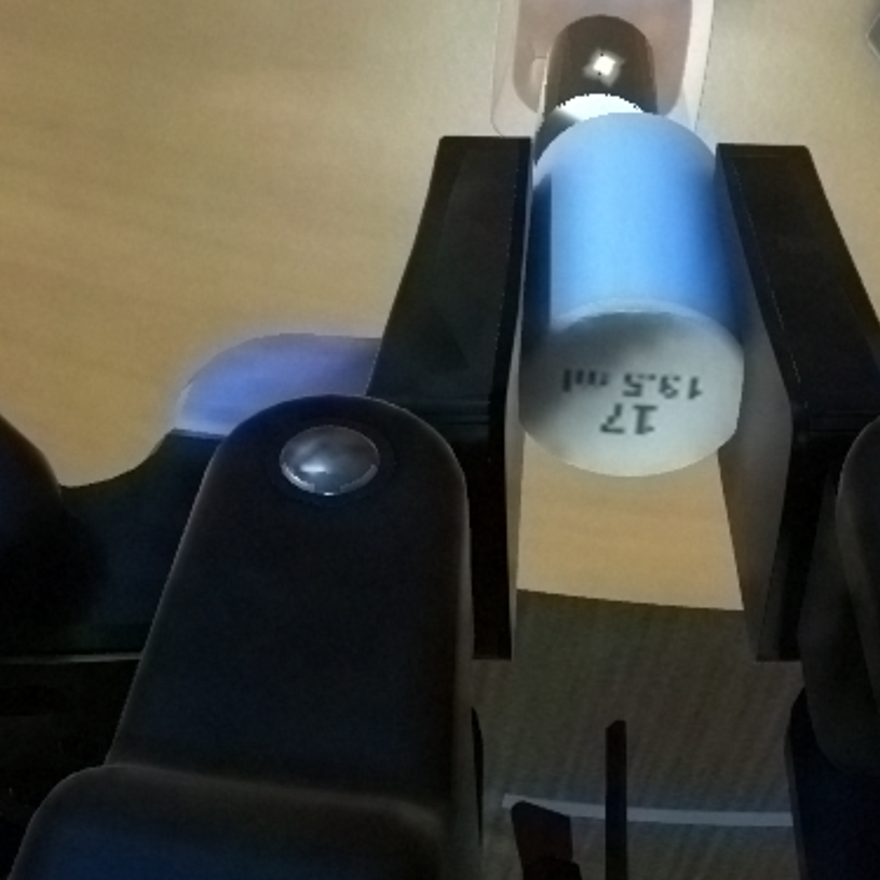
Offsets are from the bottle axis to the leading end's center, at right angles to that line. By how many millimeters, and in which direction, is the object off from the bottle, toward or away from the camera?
2.5 mm toward the camera

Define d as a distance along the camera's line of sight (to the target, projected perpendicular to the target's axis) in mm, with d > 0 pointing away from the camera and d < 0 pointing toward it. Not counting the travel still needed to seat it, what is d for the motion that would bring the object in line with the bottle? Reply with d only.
2.5

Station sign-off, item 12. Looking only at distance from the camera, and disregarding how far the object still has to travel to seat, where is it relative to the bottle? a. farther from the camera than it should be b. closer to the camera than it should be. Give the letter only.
b

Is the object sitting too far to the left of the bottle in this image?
No

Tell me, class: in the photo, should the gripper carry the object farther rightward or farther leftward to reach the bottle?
It should carry it farther leftward.

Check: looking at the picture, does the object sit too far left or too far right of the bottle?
Too far right

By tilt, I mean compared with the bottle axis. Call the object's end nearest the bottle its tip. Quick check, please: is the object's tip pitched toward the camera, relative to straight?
Yes

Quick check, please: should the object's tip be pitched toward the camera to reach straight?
No

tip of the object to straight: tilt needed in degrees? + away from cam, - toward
+3°
